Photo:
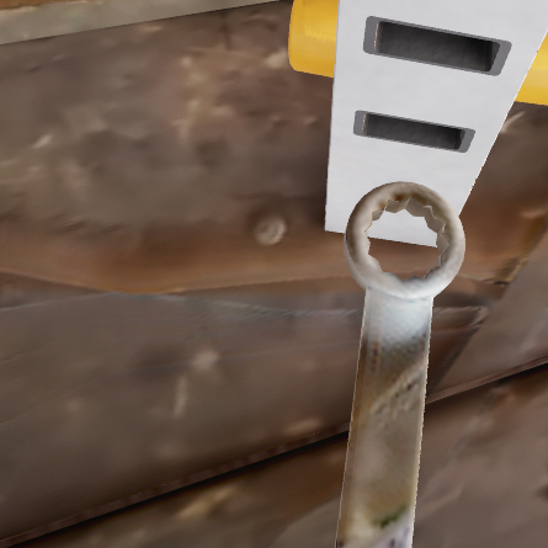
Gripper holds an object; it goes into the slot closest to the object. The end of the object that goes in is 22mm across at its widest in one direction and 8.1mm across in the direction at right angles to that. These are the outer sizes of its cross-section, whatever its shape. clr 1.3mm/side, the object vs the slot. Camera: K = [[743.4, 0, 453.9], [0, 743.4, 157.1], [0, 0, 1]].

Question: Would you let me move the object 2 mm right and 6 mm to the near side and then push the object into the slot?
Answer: No. Swing the object's tail end 5° to the near side, pivoting on its leading end. Twist it 3° counterclockwise, as seen from its tail end. Then make that move, and slide it straight in.
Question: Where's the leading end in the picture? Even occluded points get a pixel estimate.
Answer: x=409, y=187
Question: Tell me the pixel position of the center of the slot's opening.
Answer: x=436, y=47
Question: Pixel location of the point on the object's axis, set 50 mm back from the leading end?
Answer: x=372, y=469
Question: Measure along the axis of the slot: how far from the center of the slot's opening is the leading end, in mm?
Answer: 29 mm
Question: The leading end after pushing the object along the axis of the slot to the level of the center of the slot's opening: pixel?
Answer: x=425, y=62
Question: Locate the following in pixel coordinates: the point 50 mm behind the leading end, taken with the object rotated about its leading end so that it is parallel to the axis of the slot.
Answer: x=372, y=468
